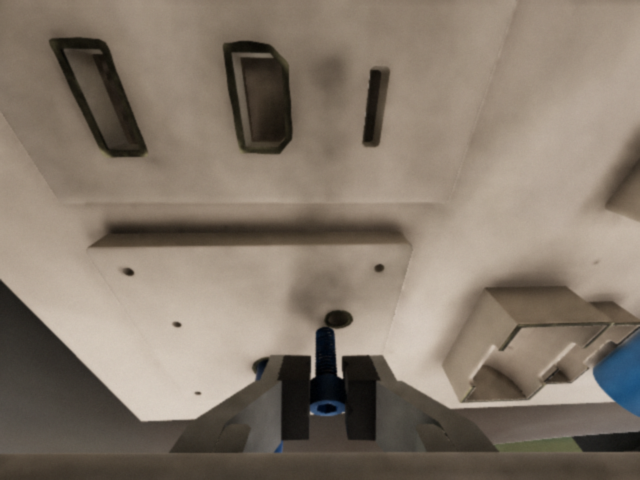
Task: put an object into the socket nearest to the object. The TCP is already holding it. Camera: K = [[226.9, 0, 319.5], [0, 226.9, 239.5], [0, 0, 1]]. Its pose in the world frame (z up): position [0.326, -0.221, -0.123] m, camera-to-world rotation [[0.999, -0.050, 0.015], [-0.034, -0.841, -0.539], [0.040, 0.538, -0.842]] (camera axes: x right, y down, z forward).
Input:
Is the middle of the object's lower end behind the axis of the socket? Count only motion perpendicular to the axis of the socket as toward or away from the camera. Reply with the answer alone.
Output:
Yes
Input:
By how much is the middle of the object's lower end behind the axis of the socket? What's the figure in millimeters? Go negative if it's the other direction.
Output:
3.6
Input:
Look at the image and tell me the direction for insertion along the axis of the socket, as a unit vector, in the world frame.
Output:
[0.00, 0.00, -1.00]
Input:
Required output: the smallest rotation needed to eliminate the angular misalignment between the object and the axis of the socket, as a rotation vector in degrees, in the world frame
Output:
[-1, 2, 0]
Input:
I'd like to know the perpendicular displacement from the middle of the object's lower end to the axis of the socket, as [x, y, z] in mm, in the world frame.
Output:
[6.1, 3.9, 0.0]
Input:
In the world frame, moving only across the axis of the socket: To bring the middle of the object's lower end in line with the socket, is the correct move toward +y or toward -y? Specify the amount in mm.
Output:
3.9 mm +y
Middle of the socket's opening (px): (338, 319)
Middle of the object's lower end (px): (325, 332)
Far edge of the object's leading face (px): (325, 338)
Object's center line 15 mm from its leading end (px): (326, 368)
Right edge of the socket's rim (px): (348, 318)
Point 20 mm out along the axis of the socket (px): (344, 365)
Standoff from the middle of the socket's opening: 3.2 mm
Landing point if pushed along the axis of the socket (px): (324, 326)
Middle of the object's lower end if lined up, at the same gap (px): (339, 326)
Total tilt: 2°
